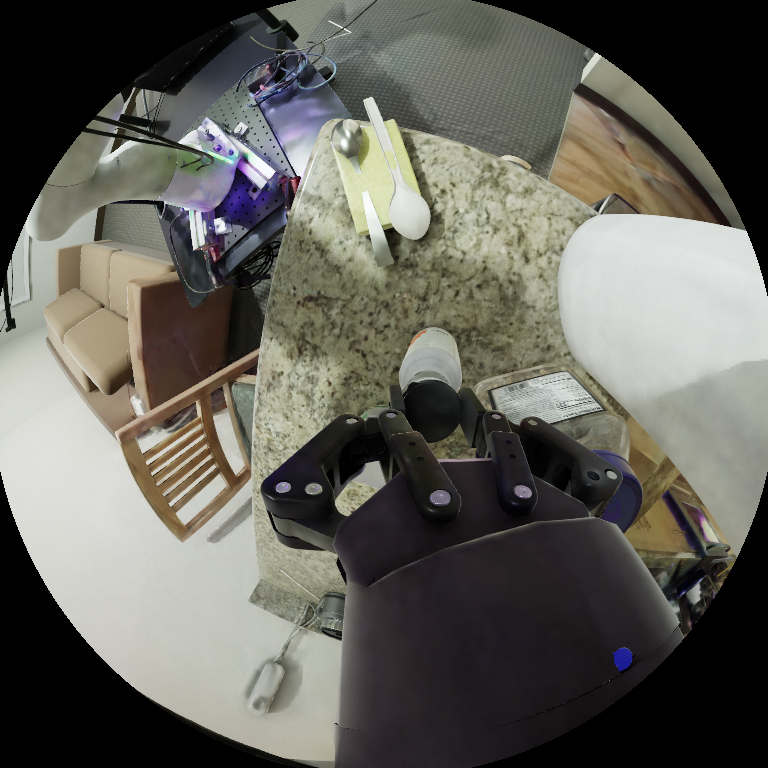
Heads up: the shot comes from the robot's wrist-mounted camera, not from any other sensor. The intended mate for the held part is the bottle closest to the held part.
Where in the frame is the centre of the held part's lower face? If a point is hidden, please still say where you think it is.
[427, 407]

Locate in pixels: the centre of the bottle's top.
[428, 391]

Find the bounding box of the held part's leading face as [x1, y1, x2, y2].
[396, 377, 457, 436]

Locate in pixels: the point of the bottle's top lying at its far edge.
[425, 410]

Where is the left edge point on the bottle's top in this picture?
[406, 388]

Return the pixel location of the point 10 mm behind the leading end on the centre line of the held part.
[429, 411]

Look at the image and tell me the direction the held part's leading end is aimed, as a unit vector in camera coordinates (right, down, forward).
[0.01, -0.16, 0.99]

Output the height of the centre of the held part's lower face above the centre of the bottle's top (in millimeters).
19

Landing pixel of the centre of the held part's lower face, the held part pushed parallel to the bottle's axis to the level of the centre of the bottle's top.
[429, 394]

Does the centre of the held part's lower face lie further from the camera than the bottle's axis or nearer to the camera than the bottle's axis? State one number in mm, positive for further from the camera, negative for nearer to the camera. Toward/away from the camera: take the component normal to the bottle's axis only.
3

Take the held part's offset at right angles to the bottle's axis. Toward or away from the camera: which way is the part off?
Away from the camera

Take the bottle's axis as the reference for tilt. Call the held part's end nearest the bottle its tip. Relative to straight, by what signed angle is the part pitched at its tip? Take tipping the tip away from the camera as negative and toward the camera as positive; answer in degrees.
-15.9°

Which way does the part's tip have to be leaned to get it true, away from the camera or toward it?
Toward

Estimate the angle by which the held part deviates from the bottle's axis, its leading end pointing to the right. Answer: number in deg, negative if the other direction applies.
-9.9

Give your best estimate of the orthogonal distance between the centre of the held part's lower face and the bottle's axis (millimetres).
3
